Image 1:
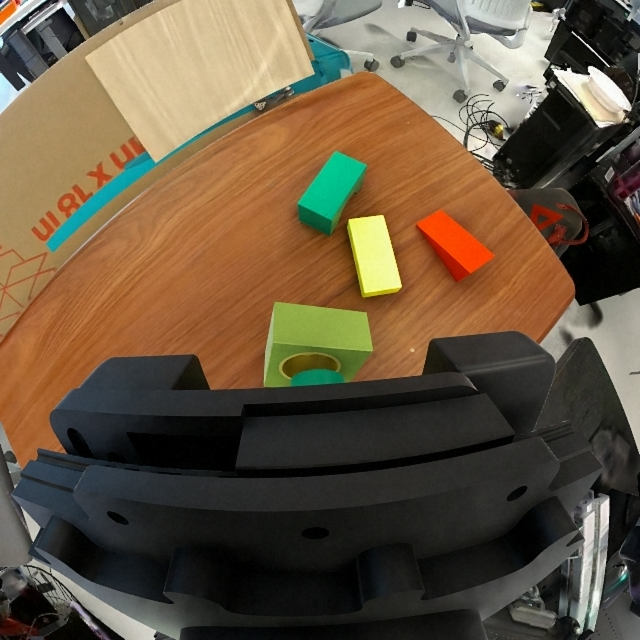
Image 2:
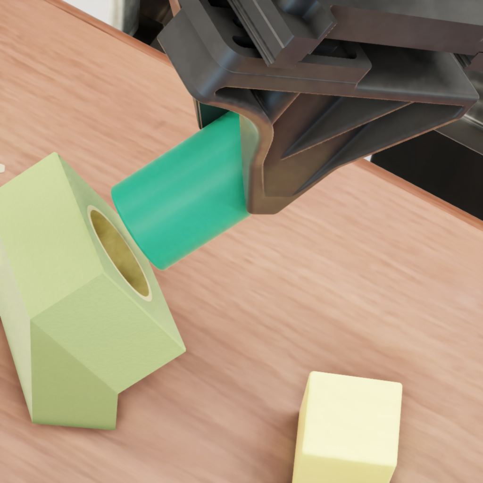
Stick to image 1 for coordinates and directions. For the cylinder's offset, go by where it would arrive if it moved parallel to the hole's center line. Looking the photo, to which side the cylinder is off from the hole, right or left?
Right

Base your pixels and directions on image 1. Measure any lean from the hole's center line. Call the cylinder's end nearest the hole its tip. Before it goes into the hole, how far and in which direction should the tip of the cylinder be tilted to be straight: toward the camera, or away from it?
2° away from the camera
